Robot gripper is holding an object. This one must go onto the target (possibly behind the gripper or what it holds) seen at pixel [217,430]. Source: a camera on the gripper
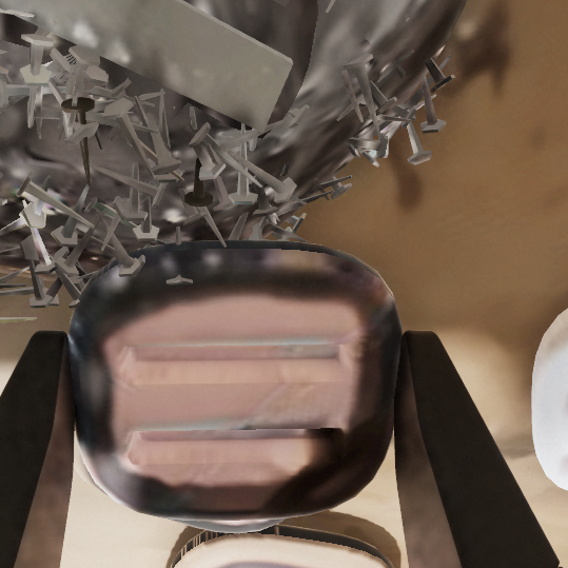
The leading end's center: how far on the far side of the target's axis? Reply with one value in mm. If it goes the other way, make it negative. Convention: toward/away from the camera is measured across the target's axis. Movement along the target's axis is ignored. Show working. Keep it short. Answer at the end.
Leading end at (235,376), target at (217,430)
Gap along the axis ≈ 10.3 mm
Pushed straight on, it lands at (232,335)
Its miss has a component of 93.5 px nearer to the camera
Scale that way ≈ 5.14 px/mm
Offset = 93.5 / 5.14 = 18.2 mm
Answer: -18.2
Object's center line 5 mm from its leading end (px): (236,398)
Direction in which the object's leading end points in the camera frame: [-0.04, -0.56, 0.83]
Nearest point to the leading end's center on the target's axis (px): (219,473)
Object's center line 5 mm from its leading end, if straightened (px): (236,398)
